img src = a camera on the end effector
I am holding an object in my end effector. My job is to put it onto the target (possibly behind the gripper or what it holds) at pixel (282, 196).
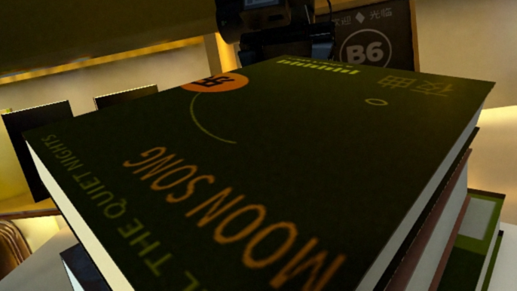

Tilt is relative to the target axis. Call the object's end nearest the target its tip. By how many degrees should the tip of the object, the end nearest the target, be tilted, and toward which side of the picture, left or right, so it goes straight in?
9° to the right
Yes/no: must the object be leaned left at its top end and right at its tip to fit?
yes
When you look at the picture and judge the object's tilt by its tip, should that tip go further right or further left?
The tip should go further right.
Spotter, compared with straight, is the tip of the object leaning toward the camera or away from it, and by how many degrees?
Away from the camera, 10°
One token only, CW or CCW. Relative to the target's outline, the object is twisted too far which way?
CW
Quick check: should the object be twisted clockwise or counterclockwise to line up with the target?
counterclockwise
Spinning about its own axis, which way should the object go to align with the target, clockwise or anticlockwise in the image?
It should go anticlockwise.
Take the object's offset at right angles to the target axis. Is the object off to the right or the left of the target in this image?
The right
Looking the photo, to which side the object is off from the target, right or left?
Right
